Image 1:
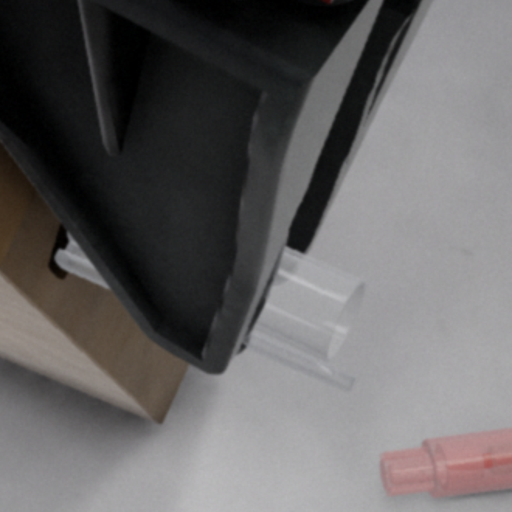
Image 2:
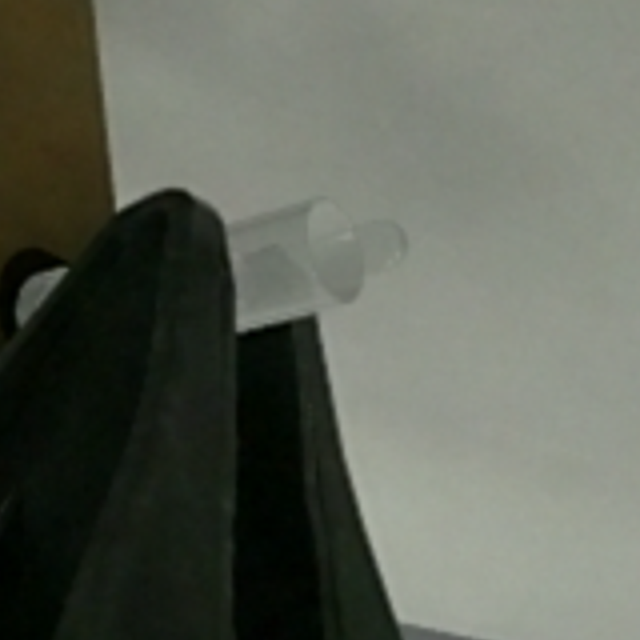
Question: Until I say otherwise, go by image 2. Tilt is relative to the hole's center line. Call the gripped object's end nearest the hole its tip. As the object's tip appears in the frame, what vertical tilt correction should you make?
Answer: Tip tilted up
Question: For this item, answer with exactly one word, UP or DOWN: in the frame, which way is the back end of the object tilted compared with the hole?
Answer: UP
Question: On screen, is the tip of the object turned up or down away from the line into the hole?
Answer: down
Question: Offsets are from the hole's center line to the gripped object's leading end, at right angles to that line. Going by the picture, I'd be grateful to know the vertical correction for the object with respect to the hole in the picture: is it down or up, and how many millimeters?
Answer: Up, 2 mm
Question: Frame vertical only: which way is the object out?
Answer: Toward the bottom
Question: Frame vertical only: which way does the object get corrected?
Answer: Toward the top
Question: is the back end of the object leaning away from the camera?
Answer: yes
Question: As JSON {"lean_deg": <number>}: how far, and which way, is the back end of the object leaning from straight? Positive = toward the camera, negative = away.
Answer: {"lean_deg": -3}
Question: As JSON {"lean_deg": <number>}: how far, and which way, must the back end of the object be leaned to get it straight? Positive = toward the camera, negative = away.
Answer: {"lean_deg": 3}
